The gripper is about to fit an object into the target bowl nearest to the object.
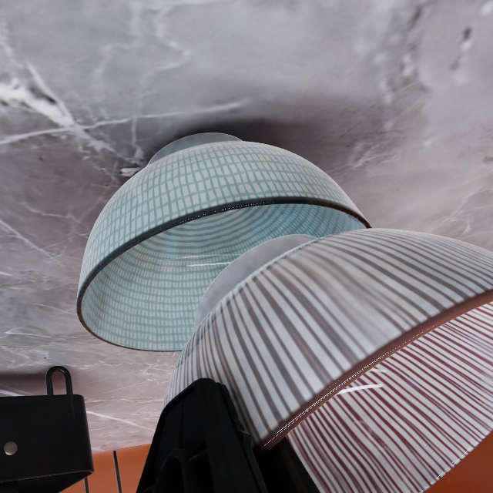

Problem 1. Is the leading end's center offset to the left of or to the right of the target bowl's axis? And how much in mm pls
right, 10.6 mm
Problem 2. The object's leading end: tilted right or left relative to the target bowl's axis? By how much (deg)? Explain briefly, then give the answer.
Leading end at (265, 295)
50 mm back along its center line: (363, 428)
If it were straight, that would be at (316, 460)
The difference has a component of 52.1 px right
At about 3.81 px/mm, that's 52.1 / 3.81 = 13.7 mm
Its rear end leans asin(13.7 / 50) = 16° that way, so its leading end points left
So: left, 16 deg
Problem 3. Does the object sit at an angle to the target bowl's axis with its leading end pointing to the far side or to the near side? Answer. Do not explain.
far side
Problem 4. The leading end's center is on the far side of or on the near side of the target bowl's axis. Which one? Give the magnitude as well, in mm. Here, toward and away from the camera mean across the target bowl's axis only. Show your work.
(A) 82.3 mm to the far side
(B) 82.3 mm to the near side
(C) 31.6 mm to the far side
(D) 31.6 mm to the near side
Leading end at (265, 295), target bowl at (231, 290)
Gap along the axis ≈ 19.3 mm
Pushed straight in, it lands at (249, 243)
Its miss has a component of 39.8 px to the near side
Scale that way ≈ 1.26 px/mm
Offset = 39.8 / 1.26 = 31.6 mm
So: D
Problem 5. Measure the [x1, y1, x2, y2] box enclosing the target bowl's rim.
[83, 203, 370, 349]
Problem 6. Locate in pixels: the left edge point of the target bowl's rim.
(91, 331)
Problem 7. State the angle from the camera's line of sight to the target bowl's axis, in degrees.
66 deg
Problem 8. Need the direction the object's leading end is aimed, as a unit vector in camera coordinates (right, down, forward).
[-0.48, -0.62, 0.62]
